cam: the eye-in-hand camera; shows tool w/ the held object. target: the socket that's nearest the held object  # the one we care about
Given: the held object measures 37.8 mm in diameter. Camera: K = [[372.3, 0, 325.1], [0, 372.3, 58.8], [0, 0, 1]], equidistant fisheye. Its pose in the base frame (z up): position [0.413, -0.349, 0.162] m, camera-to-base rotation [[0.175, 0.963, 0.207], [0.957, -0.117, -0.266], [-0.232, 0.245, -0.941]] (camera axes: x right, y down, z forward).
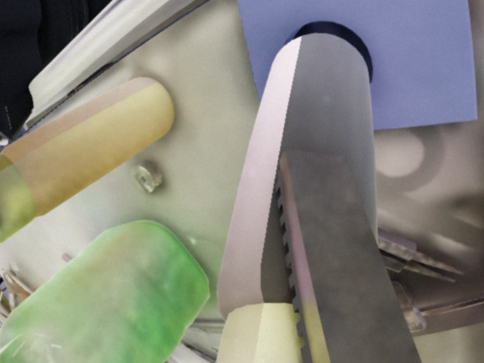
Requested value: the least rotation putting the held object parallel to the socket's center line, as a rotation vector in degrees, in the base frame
[9, -13, 0]
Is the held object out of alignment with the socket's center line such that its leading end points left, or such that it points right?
left
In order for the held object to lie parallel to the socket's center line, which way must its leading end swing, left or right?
right
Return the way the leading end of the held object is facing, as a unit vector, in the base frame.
[-0.22, -0.16, -0.96]
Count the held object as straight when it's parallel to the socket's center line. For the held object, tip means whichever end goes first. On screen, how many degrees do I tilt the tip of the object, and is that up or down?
11°, down
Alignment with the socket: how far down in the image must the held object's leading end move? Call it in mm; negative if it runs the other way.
-0.1
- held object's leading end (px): (319, 74)
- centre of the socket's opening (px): (324, 68)
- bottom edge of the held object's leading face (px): (320, 113)
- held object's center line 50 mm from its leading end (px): (311, 158)
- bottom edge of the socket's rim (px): (324, 113)
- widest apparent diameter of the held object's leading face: 91 px
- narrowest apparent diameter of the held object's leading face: 81 px
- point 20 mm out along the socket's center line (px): (311, 83)
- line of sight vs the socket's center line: 21°
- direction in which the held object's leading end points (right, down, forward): [0.04, -0.43, 0.90]
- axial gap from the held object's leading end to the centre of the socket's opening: 8.2 mm
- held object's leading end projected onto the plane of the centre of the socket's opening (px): (324, 69)
